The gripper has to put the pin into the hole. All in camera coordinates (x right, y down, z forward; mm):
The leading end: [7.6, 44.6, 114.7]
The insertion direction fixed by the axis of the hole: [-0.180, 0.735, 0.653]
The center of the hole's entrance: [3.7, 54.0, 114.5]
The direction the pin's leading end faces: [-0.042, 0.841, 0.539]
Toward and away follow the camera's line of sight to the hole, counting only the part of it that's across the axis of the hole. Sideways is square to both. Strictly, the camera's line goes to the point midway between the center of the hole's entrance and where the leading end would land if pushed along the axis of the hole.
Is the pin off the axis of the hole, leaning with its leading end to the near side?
Yes
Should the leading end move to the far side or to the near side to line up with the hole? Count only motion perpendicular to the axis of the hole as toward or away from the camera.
Near side
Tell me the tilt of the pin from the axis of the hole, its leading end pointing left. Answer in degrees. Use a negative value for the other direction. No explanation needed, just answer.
-11
